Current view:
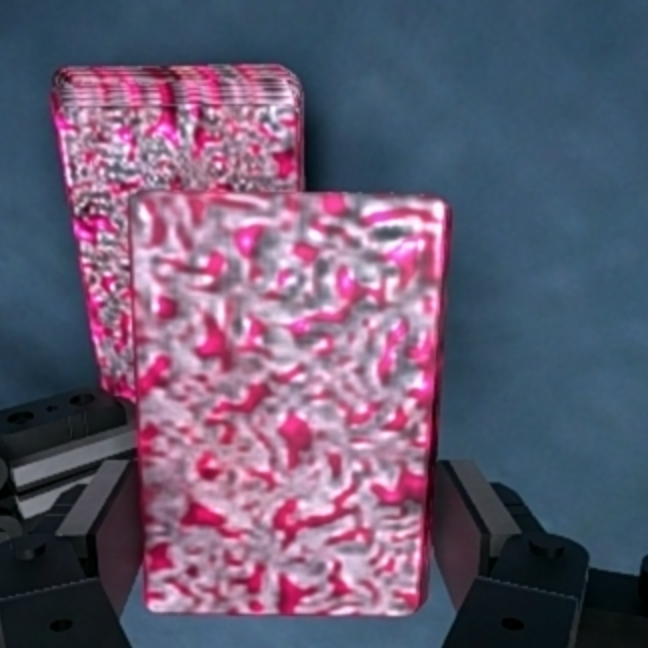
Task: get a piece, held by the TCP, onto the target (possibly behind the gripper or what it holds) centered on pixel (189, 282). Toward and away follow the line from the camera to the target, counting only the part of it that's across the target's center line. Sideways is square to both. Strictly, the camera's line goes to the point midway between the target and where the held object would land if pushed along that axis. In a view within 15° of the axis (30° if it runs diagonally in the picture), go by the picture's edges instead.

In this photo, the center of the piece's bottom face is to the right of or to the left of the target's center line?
Right

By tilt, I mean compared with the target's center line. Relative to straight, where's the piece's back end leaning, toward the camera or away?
It's leaning toward the camera.

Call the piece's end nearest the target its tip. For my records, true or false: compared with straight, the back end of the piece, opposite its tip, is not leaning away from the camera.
True

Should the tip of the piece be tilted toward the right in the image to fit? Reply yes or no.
yes

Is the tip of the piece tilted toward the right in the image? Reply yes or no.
no

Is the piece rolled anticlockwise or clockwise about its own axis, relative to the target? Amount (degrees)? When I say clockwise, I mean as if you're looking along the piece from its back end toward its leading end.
Clockwise, 1°
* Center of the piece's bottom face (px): (293, 418)
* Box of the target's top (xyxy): [49, 94, 307, 437]
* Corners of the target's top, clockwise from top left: (49, 97), (300, 94), (307, 437), (105, 426)
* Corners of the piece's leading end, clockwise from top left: (137, 196), (452, 198), (426, 608), (158, 607)
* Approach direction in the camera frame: [0.15, -0.47, 0.87]
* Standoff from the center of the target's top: 46.1 mm
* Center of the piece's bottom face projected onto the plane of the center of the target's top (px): (319, 330)
